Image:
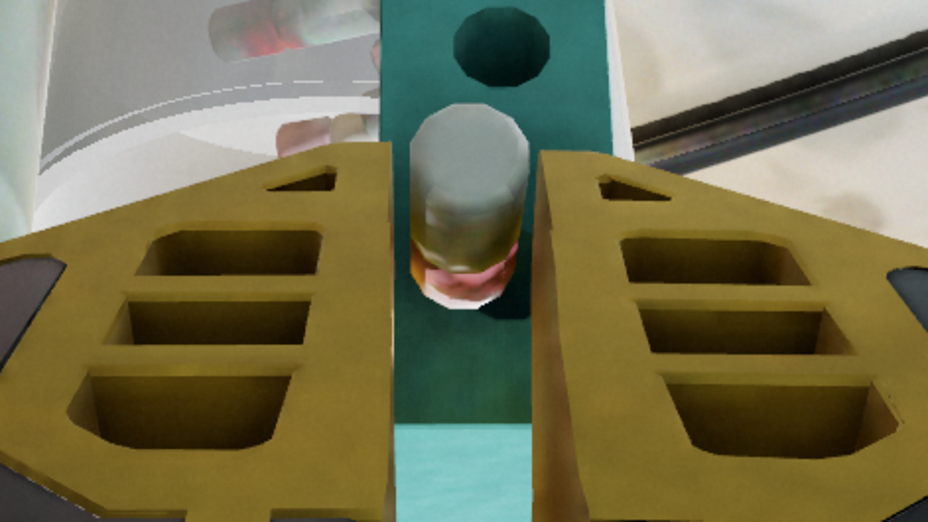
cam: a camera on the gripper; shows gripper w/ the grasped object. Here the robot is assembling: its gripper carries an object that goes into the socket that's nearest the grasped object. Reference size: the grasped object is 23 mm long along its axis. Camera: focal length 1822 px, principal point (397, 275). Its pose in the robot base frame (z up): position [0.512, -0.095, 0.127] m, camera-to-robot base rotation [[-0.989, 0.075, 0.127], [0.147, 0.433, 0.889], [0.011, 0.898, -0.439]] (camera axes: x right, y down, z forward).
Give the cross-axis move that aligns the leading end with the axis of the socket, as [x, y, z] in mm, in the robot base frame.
[-4.2, 0.6, -4.1]

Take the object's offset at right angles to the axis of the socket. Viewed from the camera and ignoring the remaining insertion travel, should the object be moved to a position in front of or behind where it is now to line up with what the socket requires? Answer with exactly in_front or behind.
behind

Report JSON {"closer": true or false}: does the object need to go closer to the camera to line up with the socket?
{"closer": false}
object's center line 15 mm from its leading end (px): (467, 193)
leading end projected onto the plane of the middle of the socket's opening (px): (459, 317)
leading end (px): (462, 264)
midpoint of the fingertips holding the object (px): (462, 223)

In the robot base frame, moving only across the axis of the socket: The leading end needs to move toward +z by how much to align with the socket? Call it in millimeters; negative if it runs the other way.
-4
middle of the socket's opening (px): (508, 273)
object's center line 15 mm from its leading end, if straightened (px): (467, 171)

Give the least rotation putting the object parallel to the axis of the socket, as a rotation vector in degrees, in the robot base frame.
[7, -1, 0]

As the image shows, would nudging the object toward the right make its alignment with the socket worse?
No

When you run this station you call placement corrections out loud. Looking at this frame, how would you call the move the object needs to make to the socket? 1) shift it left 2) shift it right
2

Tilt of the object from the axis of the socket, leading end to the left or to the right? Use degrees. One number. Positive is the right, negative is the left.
0
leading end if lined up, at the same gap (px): (514, 218)

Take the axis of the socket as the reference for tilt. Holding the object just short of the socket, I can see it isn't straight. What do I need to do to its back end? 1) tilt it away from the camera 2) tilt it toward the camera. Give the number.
1

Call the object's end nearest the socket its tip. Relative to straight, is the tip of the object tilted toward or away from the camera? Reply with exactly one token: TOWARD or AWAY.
AWAY
